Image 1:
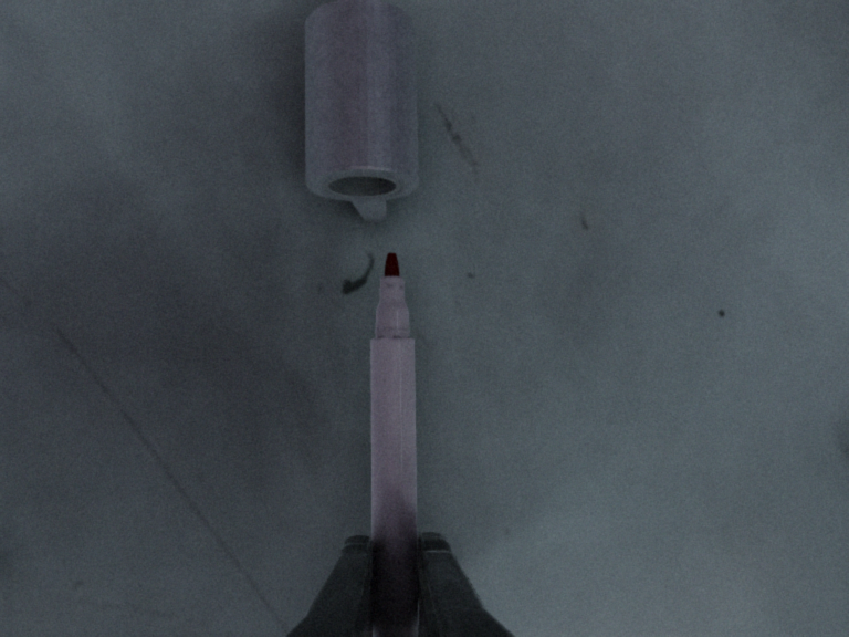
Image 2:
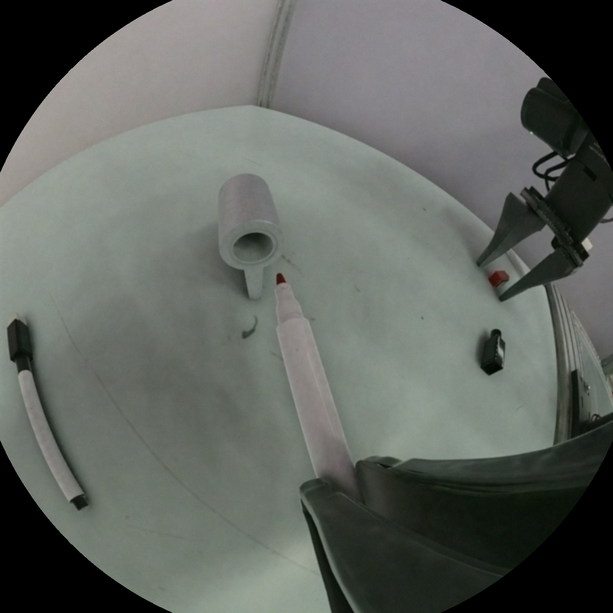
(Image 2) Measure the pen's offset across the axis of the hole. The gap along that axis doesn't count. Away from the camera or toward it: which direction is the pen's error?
Toward the camera.

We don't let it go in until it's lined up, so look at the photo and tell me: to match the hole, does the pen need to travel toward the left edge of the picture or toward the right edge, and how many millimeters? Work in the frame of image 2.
Toward the left edge, 6.4 mm

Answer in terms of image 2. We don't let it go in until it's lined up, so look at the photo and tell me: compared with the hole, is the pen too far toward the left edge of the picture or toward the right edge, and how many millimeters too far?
Toward the right edge, 6.4 mm
